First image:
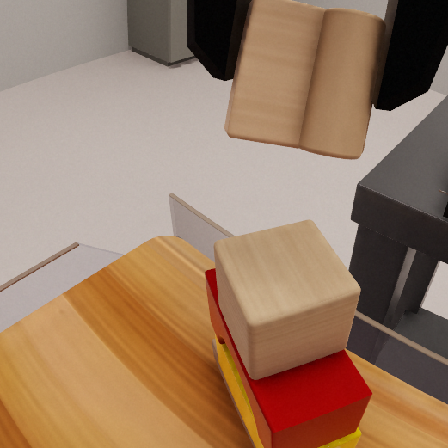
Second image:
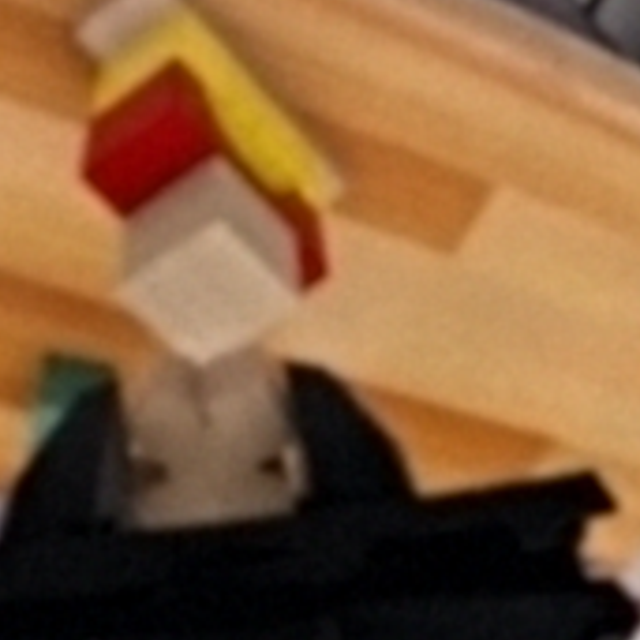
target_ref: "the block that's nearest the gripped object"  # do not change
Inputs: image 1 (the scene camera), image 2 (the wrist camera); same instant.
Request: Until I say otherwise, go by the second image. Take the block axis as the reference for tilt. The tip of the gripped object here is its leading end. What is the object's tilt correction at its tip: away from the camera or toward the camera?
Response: The tip needs 26° toward the camera.
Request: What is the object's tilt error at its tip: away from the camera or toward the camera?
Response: The tip is off by 26° away from the camera.
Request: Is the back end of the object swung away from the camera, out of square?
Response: No
